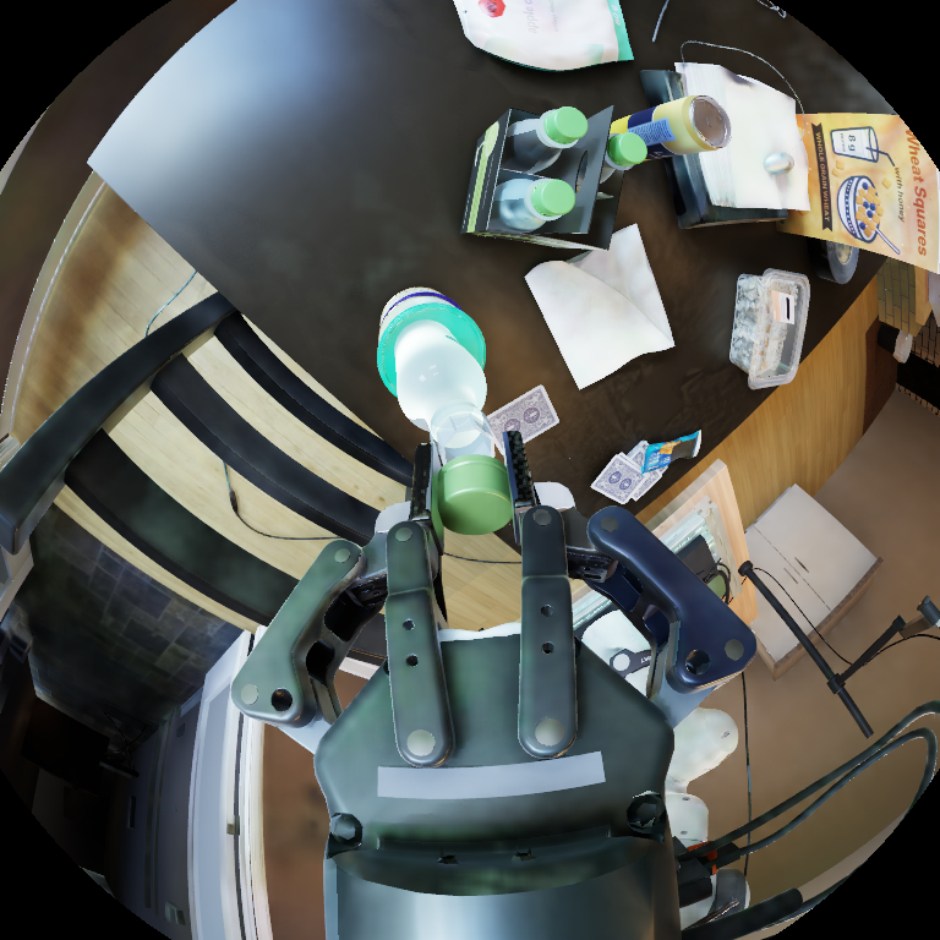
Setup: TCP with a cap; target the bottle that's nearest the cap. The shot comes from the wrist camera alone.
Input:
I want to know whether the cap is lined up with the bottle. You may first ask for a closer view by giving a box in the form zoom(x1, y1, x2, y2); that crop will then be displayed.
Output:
zoom(400, 380, 550, 530)
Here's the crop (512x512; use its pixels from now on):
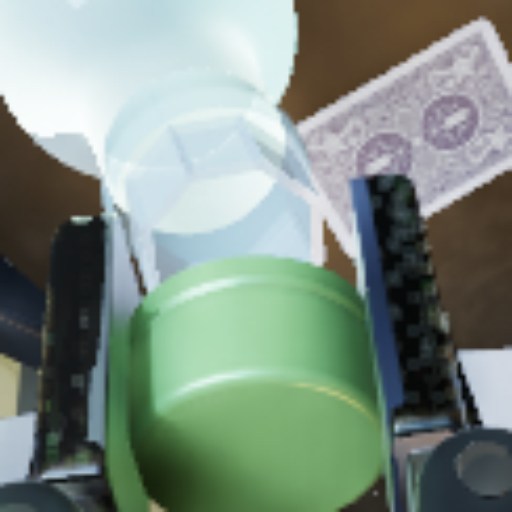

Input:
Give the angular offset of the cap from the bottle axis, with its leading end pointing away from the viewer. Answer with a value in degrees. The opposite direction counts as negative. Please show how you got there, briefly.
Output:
Leading end at (251, 343)
10 mm back along its center line: (256, 415)
If it were straight, that would be at (272, 397)
The difference has a component of 13.2 px away from the viewer
At about 7.46 px/mm, that's 13.2 / 7.46 = 1.8 mm
Its rear end leans asin(1.8 / 10) = 10° that way, so its leading end points toward the viewer
Answer: -10

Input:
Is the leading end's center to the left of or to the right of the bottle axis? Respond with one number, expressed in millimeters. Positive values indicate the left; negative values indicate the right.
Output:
+2.4

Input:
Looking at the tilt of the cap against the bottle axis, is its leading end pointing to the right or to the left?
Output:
Right

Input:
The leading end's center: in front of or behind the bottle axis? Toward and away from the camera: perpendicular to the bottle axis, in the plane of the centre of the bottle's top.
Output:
Behind
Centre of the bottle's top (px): (233, 245)
